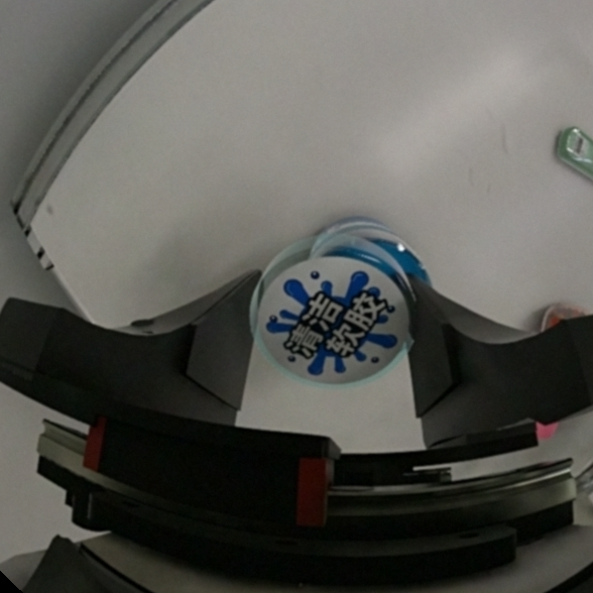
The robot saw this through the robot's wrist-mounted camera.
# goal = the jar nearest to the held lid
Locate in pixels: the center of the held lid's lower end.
(334, 308)
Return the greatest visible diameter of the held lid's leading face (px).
153
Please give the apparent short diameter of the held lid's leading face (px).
134
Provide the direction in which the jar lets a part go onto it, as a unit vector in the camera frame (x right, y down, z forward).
[-0.01, -0.22, 0.98]
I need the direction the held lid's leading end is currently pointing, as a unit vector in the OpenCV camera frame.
[0.02, -0.30, 0.95]
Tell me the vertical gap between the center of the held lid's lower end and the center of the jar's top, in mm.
12.1
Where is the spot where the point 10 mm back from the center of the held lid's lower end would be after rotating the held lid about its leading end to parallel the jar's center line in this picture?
(334, 318)
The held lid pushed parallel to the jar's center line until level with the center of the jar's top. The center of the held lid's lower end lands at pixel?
(334, 297)
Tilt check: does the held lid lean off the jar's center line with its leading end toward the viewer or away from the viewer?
Toward
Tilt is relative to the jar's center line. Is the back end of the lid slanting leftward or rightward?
It slants leftward.
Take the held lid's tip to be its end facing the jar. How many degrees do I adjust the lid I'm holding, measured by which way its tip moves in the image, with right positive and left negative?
-2°
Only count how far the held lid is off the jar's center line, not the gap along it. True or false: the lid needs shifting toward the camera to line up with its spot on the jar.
False
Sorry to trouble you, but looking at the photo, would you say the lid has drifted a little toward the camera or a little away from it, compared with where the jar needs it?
toward
